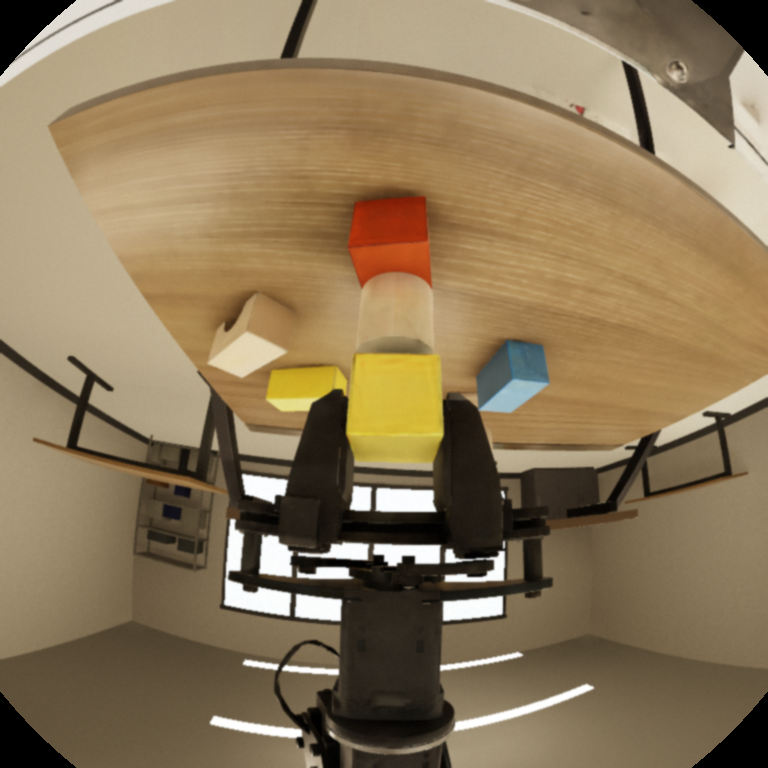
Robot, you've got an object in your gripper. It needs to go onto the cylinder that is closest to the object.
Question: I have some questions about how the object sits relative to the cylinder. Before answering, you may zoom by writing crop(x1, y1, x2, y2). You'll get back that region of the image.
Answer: crop(250, 260, 470, 480)
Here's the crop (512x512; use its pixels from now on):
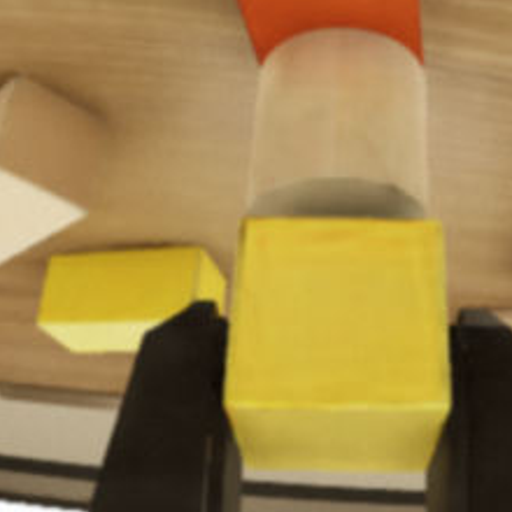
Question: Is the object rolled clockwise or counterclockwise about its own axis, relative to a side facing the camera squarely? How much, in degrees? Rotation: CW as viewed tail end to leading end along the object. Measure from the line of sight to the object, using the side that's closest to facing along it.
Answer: 0 degrees
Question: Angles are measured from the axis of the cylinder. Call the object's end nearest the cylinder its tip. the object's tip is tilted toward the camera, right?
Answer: no
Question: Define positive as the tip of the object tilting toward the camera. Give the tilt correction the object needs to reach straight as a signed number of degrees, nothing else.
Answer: 6
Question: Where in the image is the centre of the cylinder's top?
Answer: [337, 225]
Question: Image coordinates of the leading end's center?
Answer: [340, 267]
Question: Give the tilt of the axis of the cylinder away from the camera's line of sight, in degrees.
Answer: 61 degrees
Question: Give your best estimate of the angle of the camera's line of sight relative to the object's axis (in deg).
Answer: 59 degrees
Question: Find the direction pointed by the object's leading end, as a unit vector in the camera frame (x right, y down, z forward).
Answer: [0.03, -0.87, 0.49]
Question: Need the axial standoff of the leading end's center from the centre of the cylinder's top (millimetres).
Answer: 7.5 mm
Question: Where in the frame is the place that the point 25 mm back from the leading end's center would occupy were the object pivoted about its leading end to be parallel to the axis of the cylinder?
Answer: [334, 421]
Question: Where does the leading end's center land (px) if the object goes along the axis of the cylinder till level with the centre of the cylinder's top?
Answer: [341, 226]
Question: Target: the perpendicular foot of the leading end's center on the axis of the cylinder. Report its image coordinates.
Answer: [336, 267]
